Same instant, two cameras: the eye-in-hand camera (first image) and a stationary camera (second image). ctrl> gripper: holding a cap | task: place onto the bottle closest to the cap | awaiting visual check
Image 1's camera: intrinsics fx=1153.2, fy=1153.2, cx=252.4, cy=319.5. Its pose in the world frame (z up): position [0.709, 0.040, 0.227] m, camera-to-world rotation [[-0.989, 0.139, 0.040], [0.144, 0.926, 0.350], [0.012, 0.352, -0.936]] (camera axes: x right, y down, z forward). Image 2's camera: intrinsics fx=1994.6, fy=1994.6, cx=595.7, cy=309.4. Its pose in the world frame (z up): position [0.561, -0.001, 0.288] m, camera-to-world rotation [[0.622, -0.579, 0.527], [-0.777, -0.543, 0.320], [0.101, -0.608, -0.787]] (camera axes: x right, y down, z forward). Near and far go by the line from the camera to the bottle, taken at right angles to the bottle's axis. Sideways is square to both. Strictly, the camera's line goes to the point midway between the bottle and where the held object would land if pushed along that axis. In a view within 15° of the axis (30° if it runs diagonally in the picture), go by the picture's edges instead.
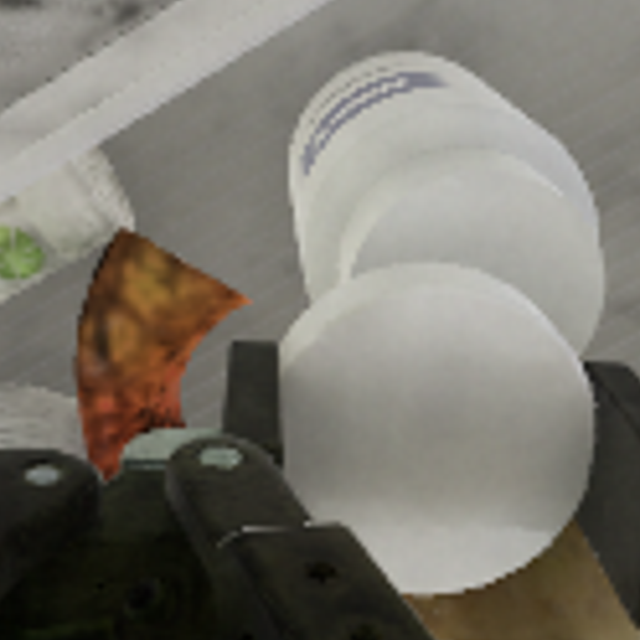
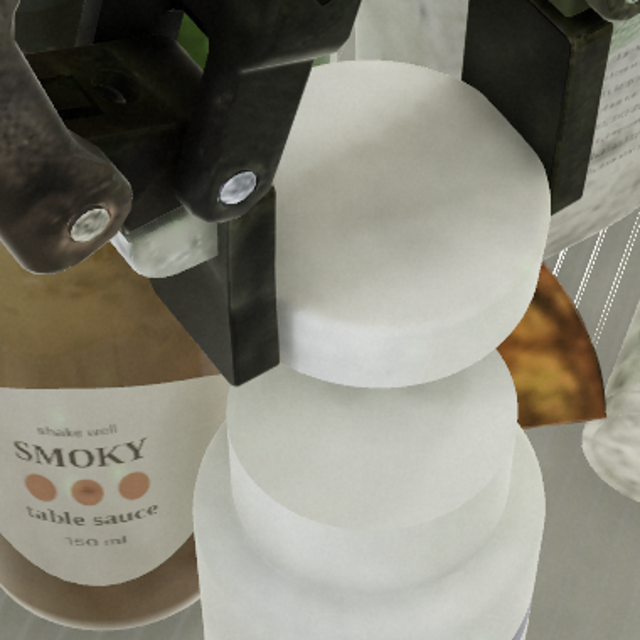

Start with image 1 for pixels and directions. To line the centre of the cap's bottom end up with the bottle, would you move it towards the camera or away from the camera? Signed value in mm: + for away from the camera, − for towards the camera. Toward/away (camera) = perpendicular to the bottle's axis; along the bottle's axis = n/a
-8
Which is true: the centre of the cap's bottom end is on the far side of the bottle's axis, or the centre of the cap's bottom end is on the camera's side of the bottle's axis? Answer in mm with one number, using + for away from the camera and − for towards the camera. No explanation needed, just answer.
+8
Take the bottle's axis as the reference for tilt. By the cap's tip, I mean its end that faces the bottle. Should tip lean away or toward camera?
toward
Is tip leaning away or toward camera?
away
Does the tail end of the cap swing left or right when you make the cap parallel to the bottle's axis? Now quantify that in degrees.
2 degrees left
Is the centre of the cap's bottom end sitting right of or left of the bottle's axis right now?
Left
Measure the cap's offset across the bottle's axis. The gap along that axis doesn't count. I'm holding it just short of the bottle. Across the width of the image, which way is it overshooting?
To the left.
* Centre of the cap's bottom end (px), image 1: [417, 413]
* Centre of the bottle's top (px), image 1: [476, 297]
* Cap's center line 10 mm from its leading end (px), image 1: [427, 438]
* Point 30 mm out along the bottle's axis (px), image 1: [519, 372]
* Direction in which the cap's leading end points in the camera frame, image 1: [-0.01, -0.28, 0.96]
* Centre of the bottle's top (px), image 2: [372, 405]
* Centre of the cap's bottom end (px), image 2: [373, 246]
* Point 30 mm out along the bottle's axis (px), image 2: [375, 272]
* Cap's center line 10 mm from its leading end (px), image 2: [377, 203]
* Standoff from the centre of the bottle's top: 14 mm
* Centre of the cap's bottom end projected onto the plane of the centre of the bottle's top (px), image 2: [371, 309]
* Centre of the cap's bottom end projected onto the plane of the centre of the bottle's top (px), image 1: [404, 375]
